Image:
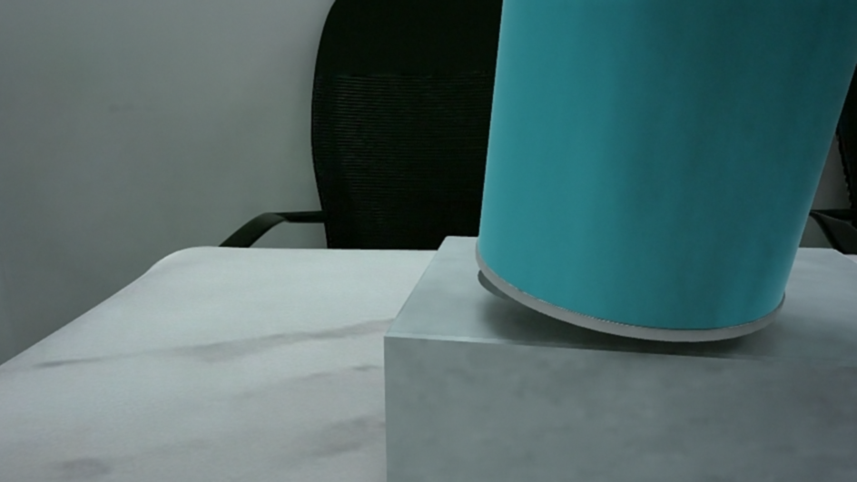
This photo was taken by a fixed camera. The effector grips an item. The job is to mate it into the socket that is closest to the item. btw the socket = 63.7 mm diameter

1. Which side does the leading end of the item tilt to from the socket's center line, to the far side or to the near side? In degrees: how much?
8 degrees to the far side
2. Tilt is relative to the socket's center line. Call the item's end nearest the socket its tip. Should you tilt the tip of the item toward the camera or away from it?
toward
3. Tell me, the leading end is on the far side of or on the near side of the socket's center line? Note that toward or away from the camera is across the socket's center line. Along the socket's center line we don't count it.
Near side
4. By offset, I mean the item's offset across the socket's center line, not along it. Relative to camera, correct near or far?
Far
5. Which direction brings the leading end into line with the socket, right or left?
Left
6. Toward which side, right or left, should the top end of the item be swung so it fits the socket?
left
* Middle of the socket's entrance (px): [602, 278]
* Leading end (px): [620, 266]
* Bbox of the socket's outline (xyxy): [478, 248, 740, 321]
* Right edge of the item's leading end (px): [779, 292]
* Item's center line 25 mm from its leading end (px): [642, 155]
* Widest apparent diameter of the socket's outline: 263 px
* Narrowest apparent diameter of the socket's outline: 71 px
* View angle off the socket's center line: 74 degrees
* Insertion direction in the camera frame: [0.02, 0.97, 0.26]
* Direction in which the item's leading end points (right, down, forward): [-0.04, 0.91, 0.41]
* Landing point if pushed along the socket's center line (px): [616, 310]
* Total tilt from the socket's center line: 10 degrees
